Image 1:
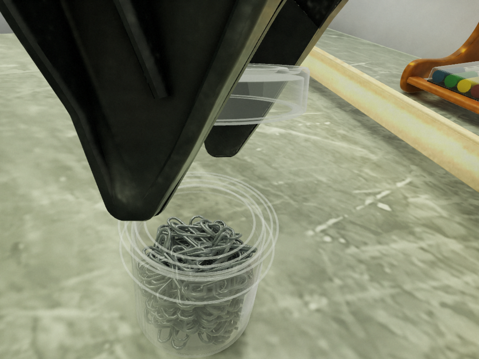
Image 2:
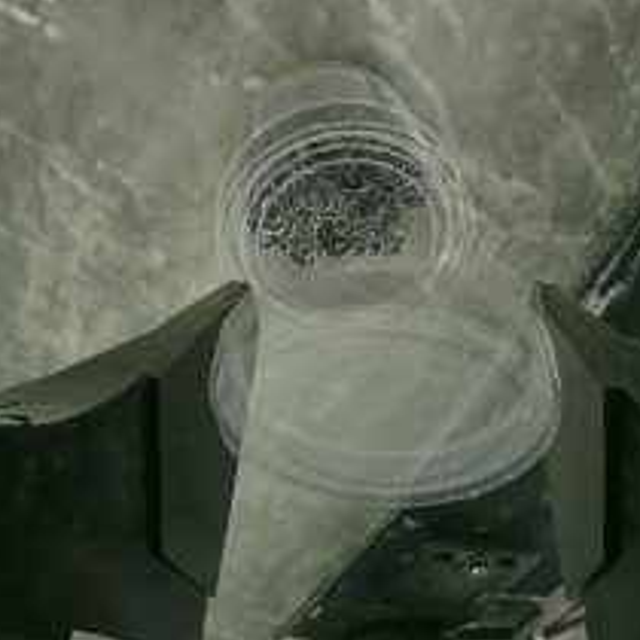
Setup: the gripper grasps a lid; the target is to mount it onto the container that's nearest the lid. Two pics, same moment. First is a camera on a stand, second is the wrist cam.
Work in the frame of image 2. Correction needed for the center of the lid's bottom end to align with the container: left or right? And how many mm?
0.6 mm left

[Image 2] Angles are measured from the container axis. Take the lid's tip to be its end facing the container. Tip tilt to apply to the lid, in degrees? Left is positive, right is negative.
+14°

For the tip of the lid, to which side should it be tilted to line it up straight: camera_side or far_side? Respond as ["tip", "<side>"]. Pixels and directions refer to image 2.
["tip", "far_side"]

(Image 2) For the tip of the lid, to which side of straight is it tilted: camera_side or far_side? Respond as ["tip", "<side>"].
["tip", "camera_side"]
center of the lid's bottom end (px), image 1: [206, 106]
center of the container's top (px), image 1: [200, 215]
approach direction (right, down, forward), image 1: [-0.11, 0.81, 0.57]
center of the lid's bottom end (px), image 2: [385, 372]
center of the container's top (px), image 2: [348, 243]
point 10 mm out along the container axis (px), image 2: [354, 267]
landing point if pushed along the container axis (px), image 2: [350, 243]
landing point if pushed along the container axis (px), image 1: [200, 216]
